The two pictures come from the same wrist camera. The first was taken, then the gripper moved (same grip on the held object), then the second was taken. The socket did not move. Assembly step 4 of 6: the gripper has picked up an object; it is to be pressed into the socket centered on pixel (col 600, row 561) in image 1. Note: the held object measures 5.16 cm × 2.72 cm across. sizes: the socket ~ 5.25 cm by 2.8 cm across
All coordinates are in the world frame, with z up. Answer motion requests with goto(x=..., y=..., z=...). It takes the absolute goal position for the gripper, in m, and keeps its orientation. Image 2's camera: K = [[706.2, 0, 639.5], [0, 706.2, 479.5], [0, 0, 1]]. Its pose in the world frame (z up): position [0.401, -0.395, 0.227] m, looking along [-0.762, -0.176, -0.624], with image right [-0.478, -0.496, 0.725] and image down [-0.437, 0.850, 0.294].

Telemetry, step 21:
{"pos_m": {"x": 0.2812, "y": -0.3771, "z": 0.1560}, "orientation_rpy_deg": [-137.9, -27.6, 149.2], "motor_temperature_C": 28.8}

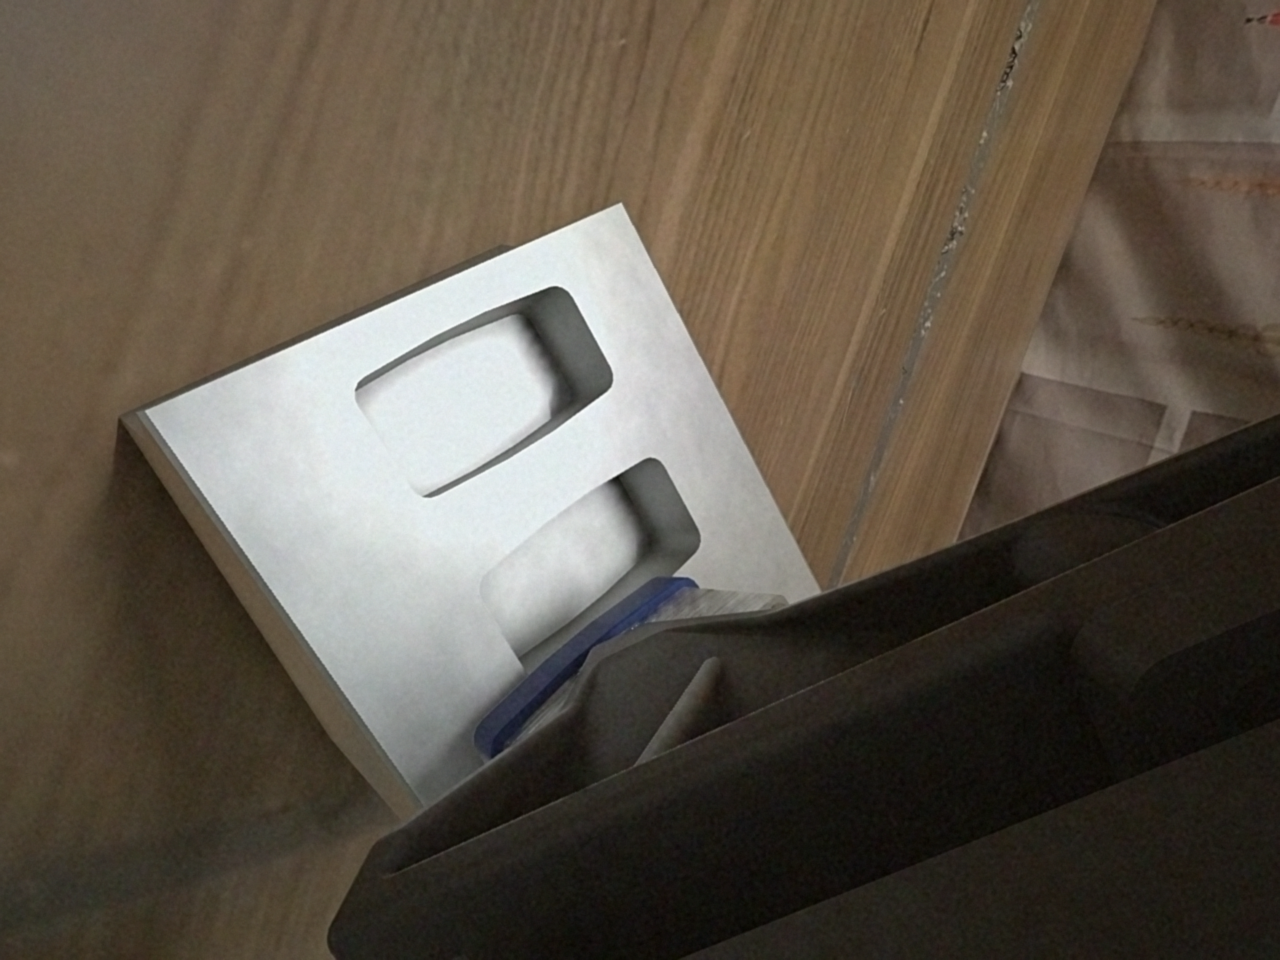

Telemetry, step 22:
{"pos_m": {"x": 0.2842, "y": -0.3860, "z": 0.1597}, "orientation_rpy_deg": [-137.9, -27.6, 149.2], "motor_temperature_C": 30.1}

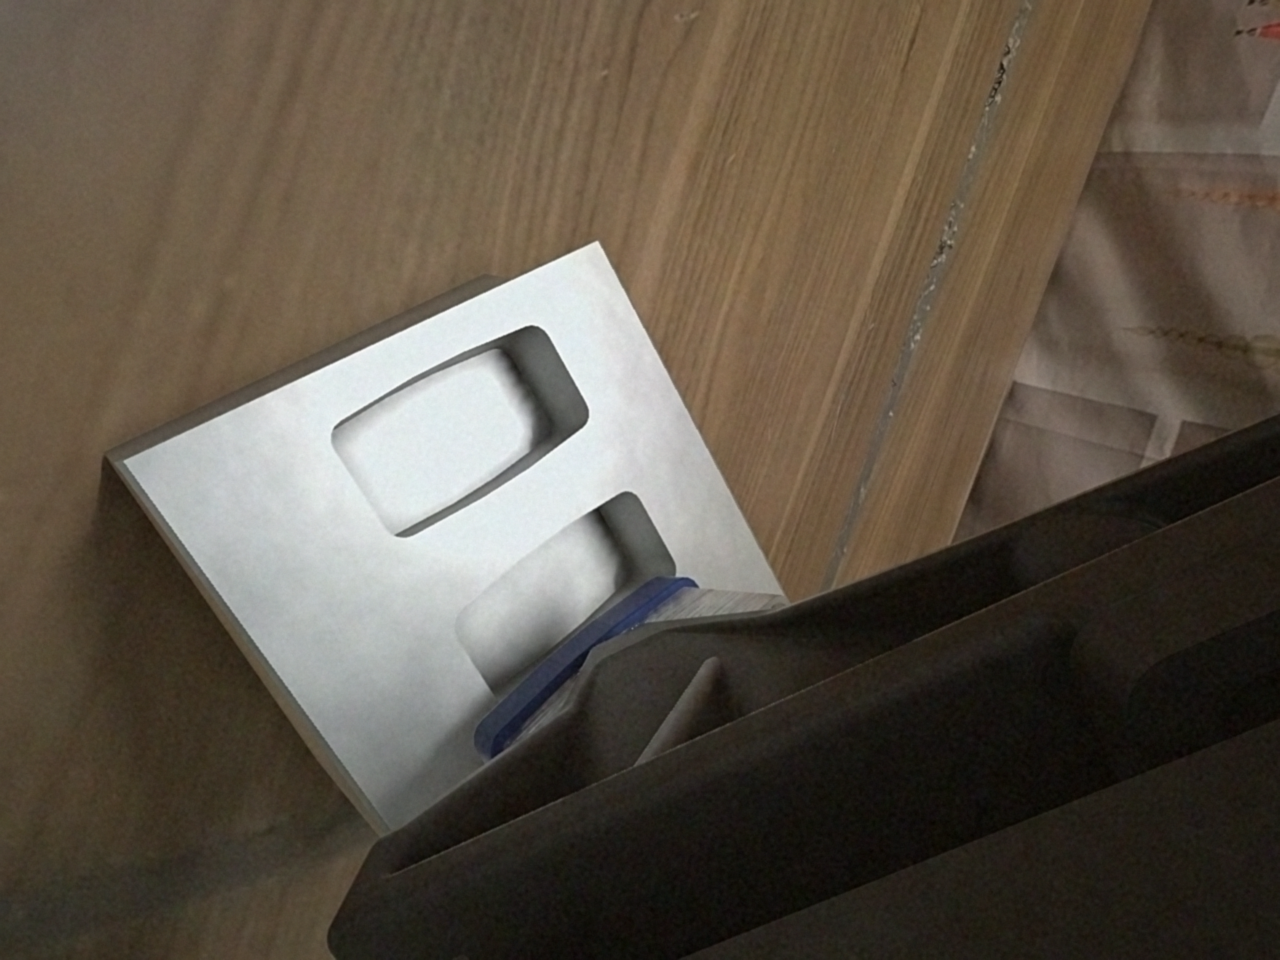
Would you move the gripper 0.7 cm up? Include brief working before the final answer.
Now at {"x": 0.2842, "y": -0.3860, "z": 0.1597}
Move by {"x": 0.0000, "y": 0.0000, "z": 0.0070}
x: 0.2842 + 0.0000 = 0.2842
y: -0.3860 + 0.0000 = -0.3860
z: 0.1597 + 0.0070 = 0.1667
Final answer: goto(x=0.2842, y=-0.3860, z=0.1667)
